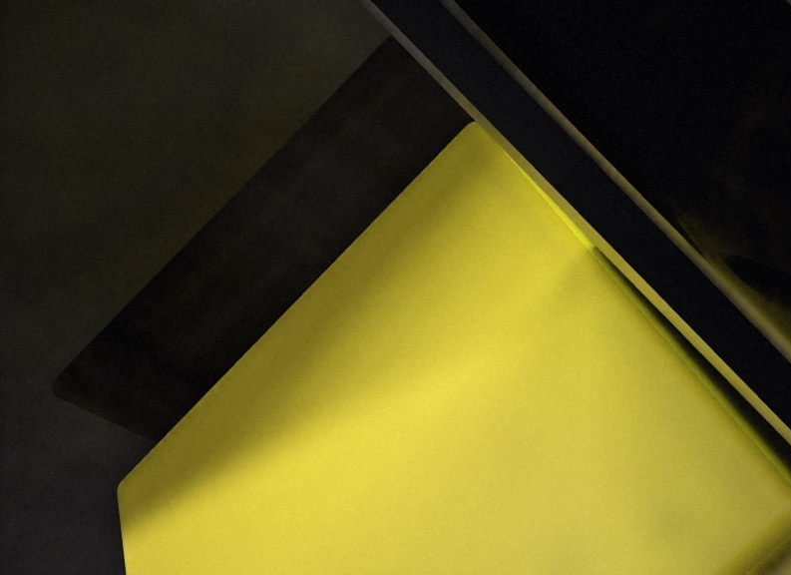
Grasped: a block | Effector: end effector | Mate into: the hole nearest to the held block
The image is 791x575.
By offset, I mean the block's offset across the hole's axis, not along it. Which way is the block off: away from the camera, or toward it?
away
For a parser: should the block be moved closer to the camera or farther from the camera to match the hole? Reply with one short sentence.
It should be moved closer to the camera.
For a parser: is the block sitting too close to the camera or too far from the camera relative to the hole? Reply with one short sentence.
It is too far from the camera.
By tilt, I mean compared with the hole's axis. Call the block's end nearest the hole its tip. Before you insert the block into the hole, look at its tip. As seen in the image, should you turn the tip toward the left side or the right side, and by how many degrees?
The right side, 4 degrees
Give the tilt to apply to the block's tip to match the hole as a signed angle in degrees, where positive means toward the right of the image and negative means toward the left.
+4°
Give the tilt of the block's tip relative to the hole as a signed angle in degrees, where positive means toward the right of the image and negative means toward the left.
-4°
